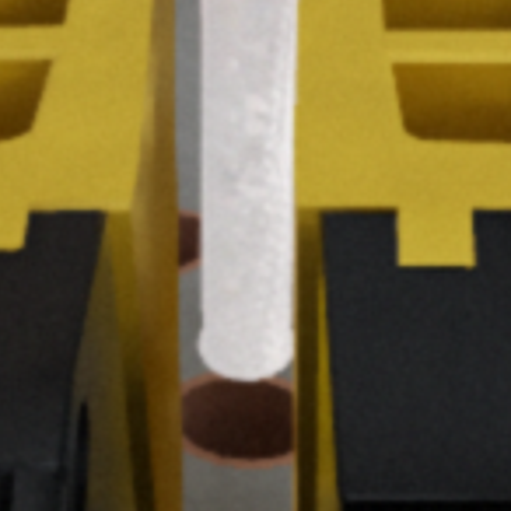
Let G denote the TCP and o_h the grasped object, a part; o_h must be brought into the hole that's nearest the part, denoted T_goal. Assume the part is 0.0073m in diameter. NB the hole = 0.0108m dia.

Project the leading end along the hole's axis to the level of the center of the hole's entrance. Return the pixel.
(241, 402)

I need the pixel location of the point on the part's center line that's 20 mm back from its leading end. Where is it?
(249, 144)

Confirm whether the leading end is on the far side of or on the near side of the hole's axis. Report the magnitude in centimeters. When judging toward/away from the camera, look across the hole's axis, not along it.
far side, 0.2 cm

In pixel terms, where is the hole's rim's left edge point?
(173, 411)

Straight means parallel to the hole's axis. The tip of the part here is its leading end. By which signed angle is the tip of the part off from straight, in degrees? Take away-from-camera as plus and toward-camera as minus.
+11°

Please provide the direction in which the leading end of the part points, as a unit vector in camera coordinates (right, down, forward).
[-0.03, 0.84, 0.54]

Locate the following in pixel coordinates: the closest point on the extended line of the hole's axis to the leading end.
(249, 361)

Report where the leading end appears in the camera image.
(246, 346)

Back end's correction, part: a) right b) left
a

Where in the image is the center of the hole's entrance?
(244, 418)
